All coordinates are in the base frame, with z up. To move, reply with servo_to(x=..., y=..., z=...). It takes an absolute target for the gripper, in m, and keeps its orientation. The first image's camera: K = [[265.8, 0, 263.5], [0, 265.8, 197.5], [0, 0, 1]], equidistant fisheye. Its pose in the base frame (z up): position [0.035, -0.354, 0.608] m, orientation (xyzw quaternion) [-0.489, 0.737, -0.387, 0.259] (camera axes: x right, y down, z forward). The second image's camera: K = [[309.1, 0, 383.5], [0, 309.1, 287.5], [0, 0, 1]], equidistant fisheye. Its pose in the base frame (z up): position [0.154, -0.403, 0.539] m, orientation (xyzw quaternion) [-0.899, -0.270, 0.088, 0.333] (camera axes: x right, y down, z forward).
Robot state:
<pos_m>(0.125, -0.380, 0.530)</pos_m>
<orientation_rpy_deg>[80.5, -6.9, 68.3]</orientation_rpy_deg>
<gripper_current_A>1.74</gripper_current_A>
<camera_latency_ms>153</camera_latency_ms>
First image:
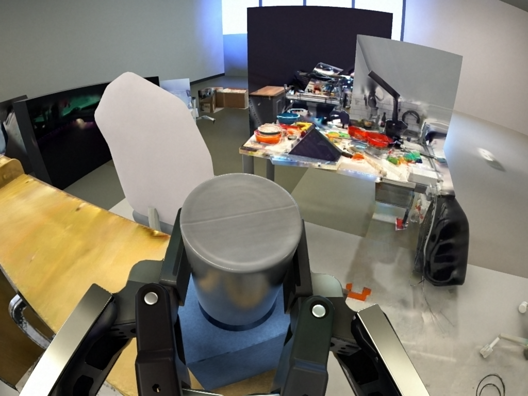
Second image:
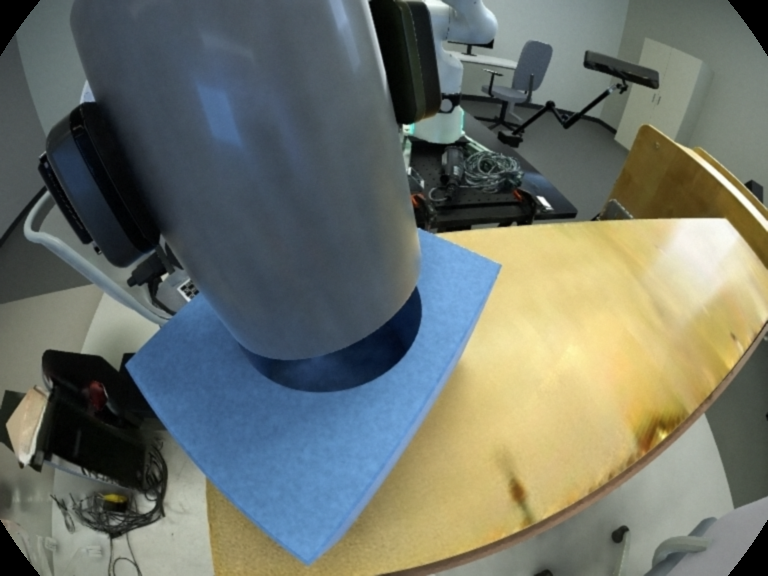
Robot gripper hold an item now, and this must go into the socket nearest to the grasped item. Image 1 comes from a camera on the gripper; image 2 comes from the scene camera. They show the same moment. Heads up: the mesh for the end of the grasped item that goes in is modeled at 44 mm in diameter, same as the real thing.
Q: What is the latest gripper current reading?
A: 1.74 A

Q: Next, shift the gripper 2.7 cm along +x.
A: servo_to(x=0.152, y=-0.380, z=0.530)
